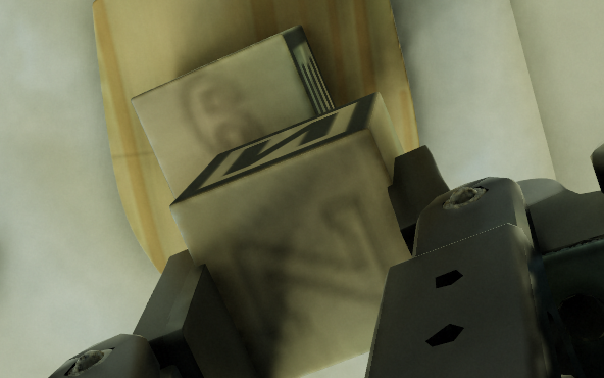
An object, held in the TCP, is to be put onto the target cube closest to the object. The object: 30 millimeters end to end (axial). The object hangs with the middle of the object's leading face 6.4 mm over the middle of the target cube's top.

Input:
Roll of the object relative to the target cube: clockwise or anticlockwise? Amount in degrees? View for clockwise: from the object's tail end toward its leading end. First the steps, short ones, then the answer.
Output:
Across its leading end, its midline runs from [250, 234] to [412, 171]
Matched to the target cube, that would run from [251, 235] to [411, 169]
So it's rolled about 1° clockwise
Answer: clockwise, 1°
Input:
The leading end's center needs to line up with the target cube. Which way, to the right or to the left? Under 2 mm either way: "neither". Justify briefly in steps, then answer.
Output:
Leading end at [331, 202], target cube at [238, 143]
Gap along the axis ≈ 6.4 mm
Pushed straight on, it lands at [334, 194]
Its miss has a component of 94.8 px to the right
Scale that way ≈ 5.72 px/mm
Offset = 94.8 / 5.72 = 16.6 mm
Answer: left
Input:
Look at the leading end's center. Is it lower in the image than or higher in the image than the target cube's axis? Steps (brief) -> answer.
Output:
Leading end at [331, 202], target cube at [238, 143]
Gap along the axis ≈ 6.4 mm
Pushed straight on, it lands at [334, 194]
Its miss has a component of 50.6 px toward the bottom of the picture
Scale that way ≈ 5.63 px/mm
Offset = 50.6 / 5.63 = 9.0 mm
Answer: lower
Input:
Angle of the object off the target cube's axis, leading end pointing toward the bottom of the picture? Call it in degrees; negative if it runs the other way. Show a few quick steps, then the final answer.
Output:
Leading end at [331, 202]
30 mm back along its center line: [313, 262]
If it were straight, that would be at [314, 255]
The difference has a component of 7.9 px toward the bottom of the picture
At about 7.08 px/mm, that's 7.9 / 7.08 = 1.1 mm
Its tail end leans asin(1.1 / 30) = 2° that way, so its leading end points toward the top of the picture
Answer: -2
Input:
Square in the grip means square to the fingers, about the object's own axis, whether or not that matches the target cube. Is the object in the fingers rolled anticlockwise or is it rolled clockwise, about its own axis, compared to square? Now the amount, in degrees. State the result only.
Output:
clockwise, 1°
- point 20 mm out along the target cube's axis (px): [215, 166]
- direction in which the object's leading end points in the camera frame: [0.00, -0.17, 0.98]
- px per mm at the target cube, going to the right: 5.7
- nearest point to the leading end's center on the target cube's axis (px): [231, 150]
